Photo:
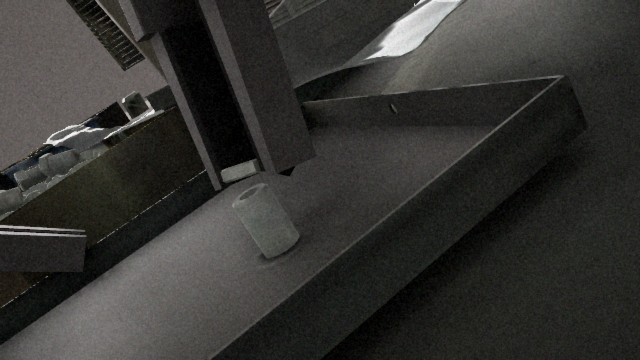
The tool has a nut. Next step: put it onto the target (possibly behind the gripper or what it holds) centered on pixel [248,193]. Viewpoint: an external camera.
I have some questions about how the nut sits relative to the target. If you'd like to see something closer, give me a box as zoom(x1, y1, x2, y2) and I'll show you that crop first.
zoom(210, 150, 310, 250)
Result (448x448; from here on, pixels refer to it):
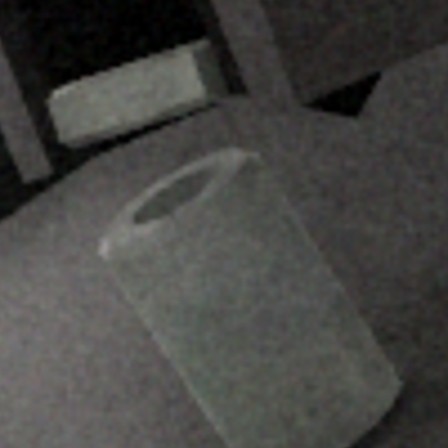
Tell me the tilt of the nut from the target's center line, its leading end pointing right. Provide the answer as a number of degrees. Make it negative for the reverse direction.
-14
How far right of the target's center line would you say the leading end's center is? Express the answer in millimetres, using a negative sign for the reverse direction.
4.4
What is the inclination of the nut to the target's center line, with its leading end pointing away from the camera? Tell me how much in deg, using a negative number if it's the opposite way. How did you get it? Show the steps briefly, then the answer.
If it were straight, the nut would be seen about 77° from end-on
It's seen about 90° from end-on
Its upper end leans 90 - 77 = 13° away from the camera, so its leading end points towards the camera
Answer: -13
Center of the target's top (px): (174, 195)
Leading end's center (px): (206, 106)
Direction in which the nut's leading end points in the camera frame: [0.31, 0.95, 0.04]
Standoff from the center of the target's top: 3.1 mm
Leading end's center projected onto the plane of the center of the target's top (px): (233, 149)
